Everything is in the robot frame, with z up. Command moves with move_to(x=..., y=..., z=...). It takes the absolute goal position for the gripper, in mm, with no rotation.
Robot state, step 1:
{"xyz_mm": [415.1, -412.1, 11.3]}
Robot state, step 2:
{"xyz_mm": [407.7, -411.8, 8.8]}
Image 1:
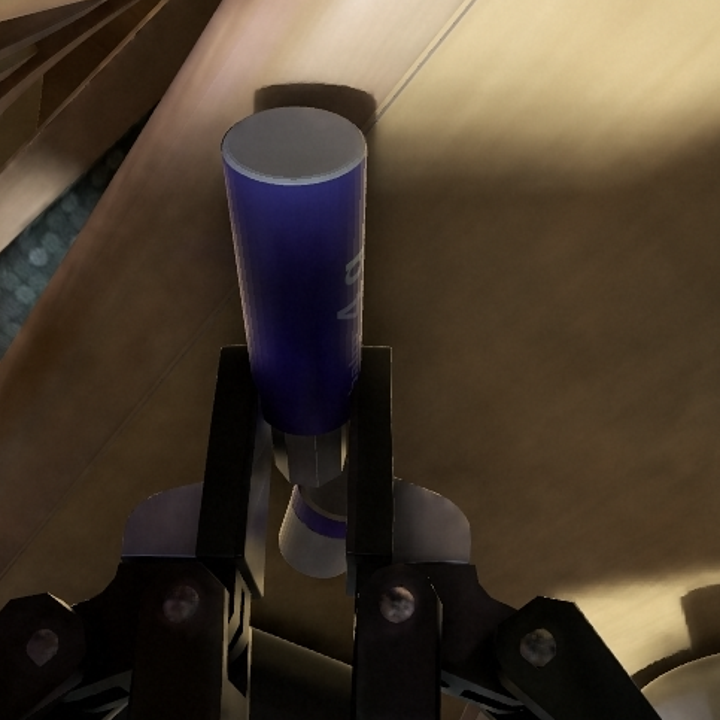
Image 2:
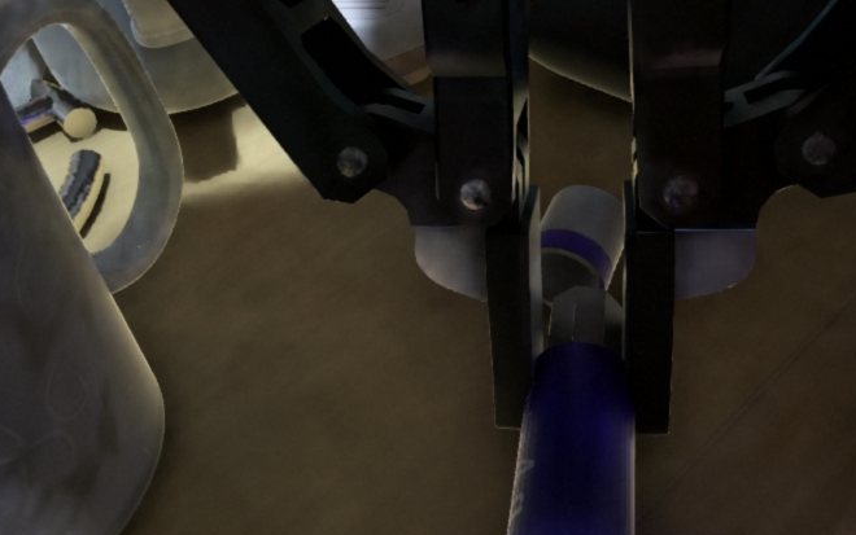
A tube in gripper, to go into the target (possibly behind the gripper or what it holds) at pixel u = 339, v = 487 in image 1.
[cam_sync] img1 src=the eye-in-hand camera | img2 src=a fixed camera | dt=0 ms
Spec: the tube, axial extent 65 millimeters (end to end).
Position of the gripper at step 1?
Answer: [415.1, -412.1, 11.3]
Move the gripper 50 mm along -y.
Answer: move_to(x=407.7, y=-461.8, z=8.8)
